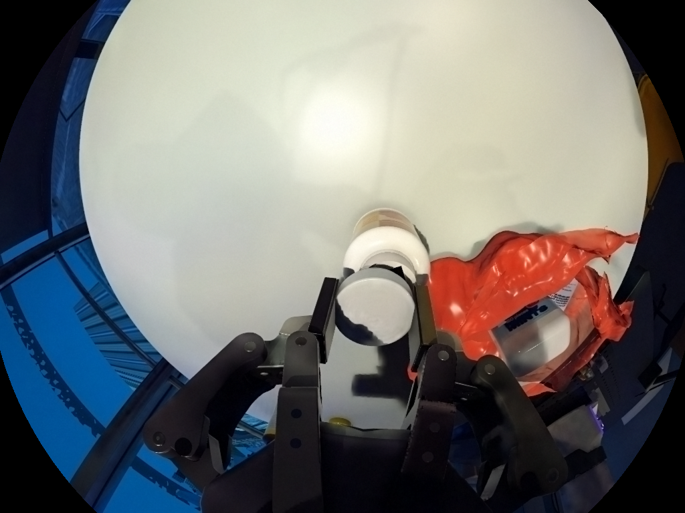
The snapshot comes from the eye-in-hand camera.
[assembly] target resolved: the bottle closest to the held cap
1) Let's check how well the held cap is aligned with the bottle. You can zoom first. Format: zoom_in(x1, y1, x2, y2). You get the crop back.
zoom_in(310, 230, 440, 360)
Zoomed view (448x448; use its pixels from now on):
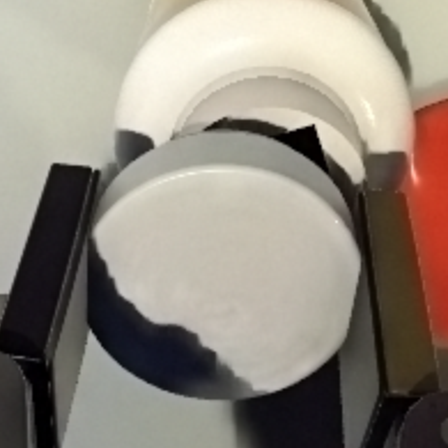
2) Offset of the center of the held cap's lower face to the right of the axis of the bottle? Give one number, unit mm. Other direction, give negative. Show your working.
Leading end at (222, 237), bottle at (268, 200)
Gap along the axis ≈ 6.1 mm
Pushed straight on, it lands at (223, 217)
Its miss has a component of 45.1 px left
Scale that way ≈ 6.3 px/mm
Offset = 45.1 / 6.3 = 7.2 mm
Answer: -7.2
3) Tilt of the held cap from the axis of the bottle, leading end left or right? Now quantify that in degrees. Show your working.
Leading end at (222, 237)
10 mm back along its center line: (221, 273)
If it were straight, that would be at (220, 274)
The difference has a component of 0.9 px right
At about 6.99 px/mm, that's 0.9 / 6.99 = 0.1 mm
Its back end leans asin(0.1 / 10) = 1° that way, so its leading end points left
Answer: Left, 1 degree
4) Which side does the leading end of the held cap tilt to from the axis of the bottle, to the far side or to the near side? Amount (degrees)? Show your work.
If it were straight, the held cap would be seen about 32° from end-on
It's seen about 31° from end-on
Its back end leans 32 - 31 = 1° to the near side, so its leading end points to the far side
Answer: Far side, 1 degree
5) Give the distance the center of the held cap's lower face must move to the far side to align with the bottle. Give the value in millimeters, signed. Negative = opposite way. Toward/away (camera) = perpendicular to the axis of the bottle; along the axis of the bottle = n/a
-3.0
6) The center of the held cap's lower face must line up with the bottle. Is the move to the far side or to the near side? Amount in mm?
Near side, 3.0 mm
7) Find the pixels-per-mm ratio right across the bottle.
6.3
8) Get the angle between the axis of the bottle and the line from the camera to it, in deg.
29 degrees
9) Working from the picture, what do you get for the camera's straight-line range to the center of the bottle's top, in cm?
13.3 cm
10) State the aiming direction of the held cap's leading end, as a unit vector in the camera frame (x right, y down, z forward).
[0.13, -0.36, 0.92]
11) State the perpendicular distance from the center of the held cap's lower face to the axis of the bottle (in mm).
7.8 mm
